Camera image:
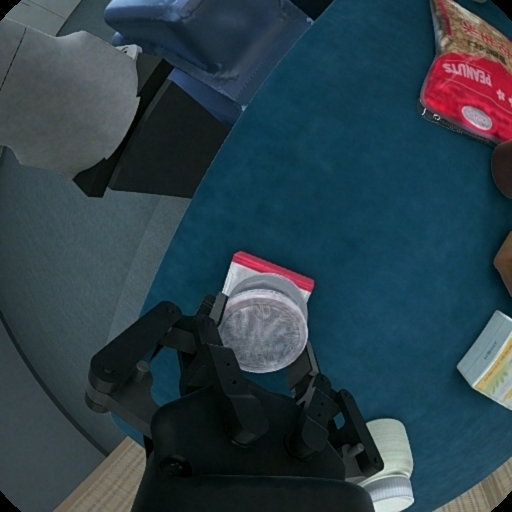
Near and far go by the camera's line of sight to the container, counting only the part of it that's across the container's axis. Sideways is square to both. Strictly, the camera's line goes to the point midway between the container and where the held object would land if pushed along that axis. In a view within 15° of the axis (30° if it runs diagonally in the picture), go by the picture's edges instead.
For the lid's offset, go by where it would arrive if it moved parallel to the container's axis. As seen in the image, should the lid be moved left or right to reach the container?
Left
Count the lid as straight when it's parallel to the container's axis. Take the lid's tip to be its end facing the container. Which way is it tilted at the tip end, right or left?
left
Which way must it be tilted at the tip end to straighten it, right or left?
right
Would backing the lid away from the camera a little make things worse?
Yes
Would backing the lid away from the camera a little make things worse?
Yes
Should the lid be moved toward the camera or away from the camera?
toward the camera
